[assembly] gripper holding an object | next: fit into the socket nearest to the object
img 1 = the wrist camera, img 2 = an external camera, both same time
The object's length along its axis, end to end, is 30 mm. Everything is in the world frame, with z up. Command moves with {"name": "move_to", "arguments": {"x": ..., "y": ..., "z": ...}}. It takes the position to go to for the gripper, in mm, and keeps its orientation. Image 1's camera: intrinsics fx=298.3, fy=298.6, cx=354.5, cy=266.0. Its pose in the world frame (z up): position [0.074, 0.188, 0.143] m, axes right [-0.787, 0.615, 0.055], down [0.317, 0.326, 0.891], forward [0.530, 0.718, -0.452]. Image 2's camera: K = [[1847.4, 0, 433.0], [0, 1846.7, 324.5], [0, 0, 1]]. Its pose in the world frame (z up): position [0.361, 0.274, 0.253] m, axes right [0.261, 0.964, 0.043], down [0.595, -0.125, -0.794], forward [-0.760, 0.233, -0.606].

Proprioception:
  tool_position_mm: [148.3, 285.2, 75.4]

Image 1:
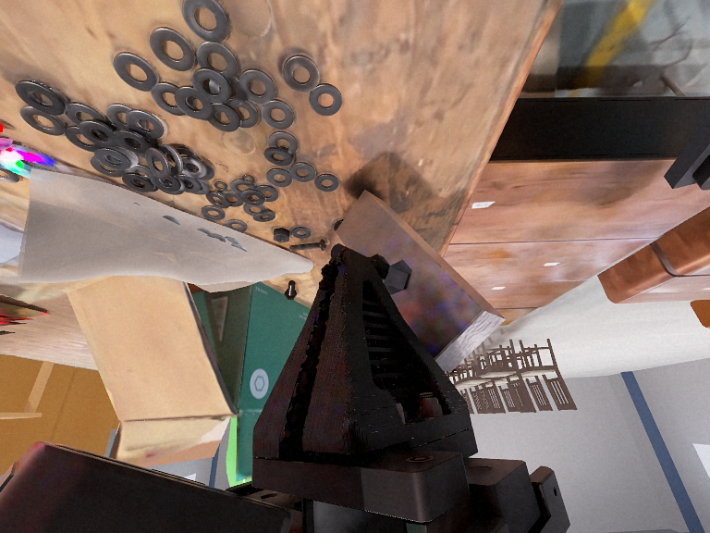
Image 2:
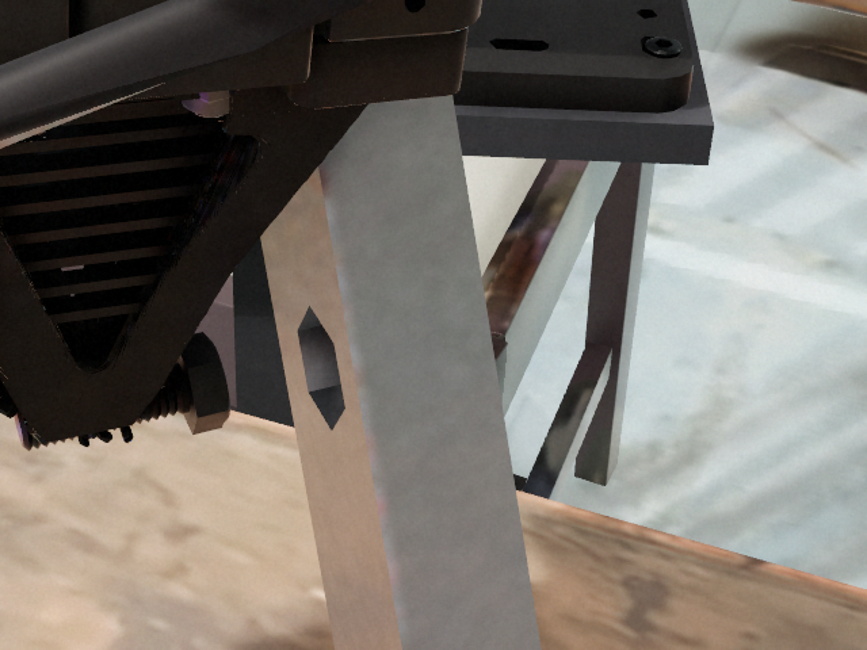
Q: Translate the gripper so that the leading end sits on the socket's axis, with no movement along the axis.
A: {"name": "move_to", "arguments": {"x": 149.6, "y": 285.4, "z": 73.8}}
